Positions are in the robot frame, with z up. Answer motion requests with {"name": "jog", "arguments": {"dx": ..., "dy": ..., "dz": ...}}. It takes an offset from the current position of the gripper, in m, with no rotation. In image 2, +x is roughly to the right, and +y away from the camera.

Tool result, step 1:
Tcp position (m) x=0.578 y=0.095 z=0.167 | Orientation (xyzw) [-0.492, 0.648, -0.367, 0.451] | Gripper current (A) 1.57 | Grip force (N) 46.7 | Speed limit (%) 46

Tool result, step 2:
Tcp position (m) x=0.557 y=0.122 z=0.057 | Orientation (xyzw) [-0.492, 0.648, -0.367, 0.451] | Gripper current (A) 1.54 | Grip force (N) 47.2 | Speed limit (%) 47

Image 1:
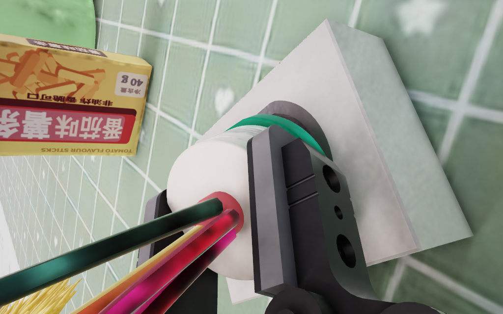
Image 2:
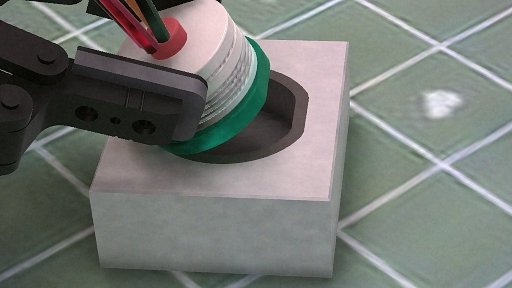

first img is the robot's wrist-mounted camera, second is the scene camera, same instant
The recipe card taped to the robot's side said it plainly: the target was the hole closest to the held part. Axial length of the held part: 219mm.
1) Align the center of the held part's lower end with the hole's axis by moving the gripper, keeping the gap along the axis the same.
{"name": "jog", "arguments": {"dx": 0.005, "dy": 0.006, "dz": 0.000}}

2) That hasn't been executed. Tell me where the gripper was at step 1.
x=0.578 y=0.095 z=0.167
